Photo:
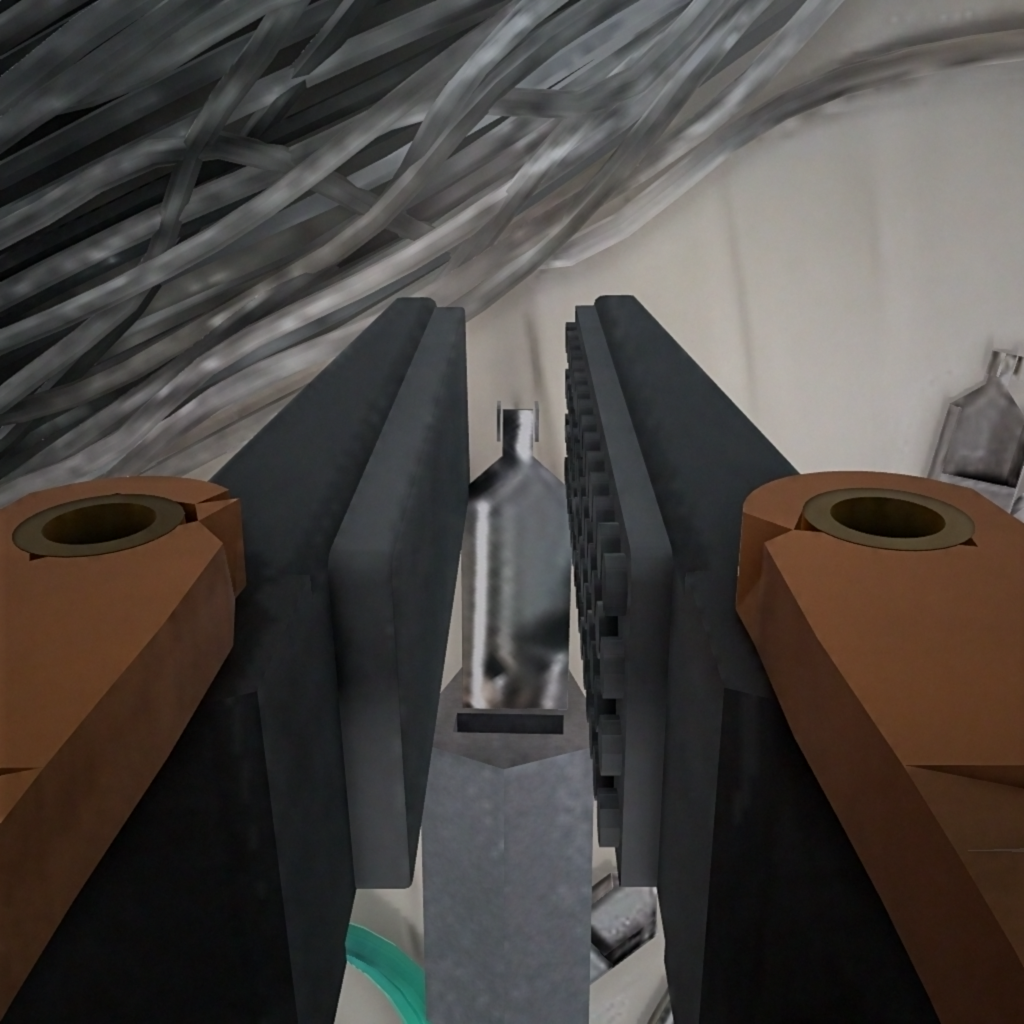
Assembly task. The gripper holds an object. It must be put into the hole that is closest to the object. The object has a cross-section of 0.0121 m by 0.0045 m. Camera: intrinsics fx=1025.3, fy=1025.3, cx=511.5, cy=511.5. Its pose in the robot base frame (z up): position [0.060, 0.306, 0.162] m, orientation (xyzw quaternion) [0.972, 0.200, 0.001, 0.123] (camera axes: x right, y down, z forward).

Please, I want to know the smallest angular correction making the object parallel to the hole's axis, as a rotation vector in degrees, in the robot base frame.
[-4, -2, 1]
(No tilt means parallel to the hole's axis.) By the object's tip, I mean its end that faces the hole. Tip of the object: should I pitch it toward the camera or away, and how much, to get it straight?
Toward, 4°
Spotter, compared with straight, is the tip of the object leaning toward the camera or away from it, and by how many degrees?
Away from the camera, 4°
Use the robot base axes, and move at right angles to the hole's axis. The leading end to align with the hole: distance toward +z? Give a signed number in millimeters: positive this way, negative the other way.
+0.5
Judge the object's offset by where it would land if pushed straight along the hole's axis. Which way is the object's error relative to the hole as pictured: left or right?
Right
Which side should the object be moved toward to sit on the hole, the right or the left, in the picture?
left
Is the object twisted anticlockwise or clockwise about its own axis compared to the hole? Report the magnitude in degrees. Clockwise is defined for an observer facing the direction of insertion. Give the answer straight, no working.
anticlockwise, 3°
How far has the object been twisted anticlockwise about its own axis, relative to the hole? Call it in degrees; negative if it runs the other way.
+3
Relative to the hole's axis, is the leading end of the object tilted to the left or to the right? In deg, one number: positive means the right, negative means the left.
0
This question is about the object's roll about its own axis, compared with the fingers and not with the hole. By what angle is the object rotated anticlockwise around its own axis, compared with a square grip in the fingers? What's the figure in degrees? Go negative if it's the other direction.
+1
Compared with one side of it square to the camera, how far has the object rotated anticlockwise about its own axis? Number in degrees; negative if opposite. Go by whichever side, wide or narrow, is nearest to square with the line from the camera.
+1
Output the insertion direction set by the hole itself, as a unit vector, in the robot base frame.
[0.39, -0.92, 0.00]
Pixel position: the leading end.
(515, 699)
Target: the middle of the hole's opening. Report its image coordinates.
(509, 723)
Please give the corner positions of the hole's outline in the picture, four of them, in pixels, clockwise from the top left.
(456, 712), (563, 714), (563, 734), (452, 732)
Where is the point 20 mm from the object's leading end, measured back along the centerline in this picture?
(516, 538)
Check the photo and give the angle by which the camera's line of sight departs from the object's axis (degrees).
61°
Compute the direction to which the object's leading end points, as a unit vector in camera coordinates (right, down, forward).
[-0.01, 0.95, 0.31]
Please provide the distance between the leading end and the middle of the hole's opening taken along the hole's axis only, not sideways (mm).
2.8 mm
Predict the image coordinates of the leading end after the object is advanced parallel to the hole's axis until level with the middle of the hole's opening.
(515, 721)
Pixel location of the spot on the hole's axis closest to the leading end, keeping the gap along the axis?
(509, 701)
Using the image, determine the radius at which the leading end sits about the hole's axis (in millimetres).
0.8 mm
